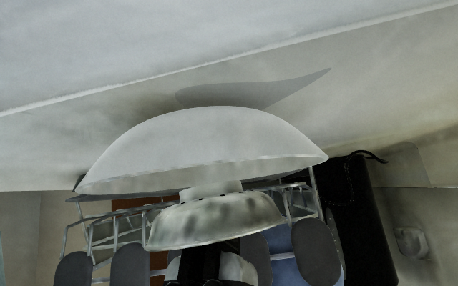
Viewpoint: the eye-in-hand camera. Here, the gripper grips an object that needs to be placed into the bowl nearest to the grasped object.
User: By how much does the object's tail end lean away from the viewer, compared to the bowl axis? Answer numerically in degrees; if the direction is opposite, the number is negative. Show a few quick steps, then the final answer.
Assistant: If it were straight, the object would be seen about 88° from end-on
It's seen about 84° from end-on
Its tail end leans 88 - 84 = 4° toward the viewer, so its leading end points away from the viewer
Answer: -4
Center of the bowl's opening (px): [209, 178]
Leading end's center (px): [210, 187]
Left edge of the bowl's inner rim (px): [98, 194]
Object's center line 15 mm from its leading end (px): [214, 212]
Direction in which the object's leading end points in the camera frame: [-0.19, -0.94, 0.28]
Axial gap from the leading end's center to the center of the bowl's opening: 5.3 mm
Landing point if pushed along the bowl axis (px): [209, 178]
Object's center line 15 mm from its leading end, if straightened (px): [213, 212]
